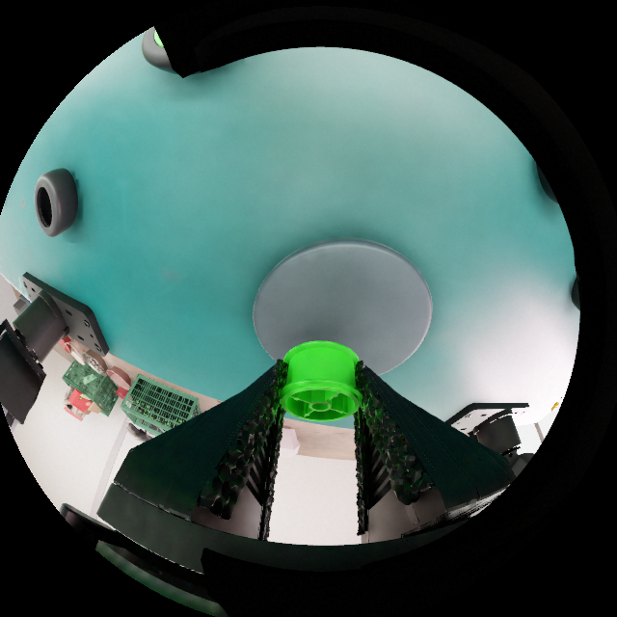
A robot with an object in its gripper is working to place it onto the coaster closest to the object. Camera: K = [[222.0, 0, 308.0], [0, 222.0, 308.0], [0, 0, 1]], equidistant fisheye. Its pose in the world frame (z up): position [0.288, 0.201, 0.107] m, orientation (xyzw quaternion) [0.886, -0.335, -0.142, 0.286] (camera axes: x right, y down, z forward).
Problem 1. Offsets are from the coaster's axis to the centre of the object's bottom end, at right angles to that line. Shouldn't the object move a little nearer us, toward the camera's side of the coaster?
No

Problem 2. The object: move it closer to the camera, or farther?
Farther

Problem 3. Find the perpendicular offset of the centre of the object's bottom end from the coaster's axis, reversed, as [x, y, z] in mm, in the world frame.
[6.6, -11.2, 0.0]

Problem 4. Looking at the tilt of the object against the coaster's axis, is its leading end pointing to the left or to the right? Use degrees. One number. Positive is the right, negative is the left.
0

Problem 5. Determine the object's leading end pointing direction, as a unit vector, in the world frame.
[0.02, 0.01, -1.00]

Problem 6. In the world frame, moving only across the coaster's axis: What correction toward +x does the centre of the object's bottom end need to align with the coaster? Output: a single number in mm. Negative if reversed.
6.6

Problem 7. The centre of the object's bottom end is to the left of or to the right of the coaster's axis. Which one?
Left

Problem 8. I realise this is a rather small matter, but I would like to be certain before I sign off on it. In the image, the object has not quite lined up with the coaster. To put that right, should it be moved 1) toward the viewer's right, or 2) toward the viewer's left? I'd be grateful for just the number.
1

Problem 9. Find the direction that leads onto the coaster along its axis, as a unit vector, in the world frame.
[0.00, 0.00, -1.00]

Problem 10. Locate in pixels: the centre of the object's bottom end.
(321,364)

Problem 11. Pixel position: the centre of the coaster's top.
(344,334)

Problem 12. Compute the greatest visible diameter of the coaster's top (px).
142

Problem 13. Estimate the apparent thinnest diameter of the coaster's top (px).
107

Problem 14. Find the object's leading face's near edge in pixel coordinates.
(319,338)

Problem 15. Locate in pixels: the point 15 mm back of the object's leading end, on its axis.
(320,392)

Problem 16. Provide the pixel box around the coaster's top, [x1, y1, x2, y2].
[273, 268, 414, 376]

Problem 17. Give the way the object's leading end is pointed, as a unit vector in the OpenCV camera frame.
[0.07, -0.62, 0.78]

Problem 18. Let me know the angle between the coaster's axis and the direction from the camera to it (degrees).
44

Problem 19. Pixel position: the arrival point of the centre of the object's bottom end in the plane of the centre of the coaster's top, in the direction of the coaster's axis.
(322,328)
